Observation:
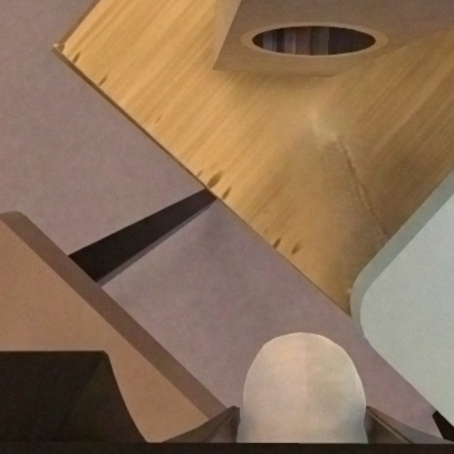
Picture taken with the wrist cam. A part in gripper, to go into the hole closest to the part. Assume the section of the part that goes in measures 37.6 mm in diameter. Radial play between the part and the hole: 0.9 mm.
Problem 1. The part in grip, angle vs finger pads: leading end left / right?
Right
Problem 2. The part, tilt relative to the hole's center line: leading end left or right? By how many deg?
0 degrees
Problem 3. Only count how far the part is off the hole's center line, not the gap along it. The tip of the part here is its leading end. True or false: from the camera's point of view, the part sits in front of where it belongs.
True
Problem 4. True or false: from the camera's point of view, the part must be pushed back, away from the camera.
True
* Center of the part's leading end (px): [306, 338]
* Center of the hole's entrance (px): [312, 42]
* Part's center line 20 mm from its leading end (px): [304, 402]
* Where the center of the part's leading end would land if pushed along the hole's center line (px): [314, 40]
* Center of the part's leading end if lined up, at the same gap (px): [304, 333]
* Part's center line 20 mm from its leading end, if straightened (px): [304, 403]
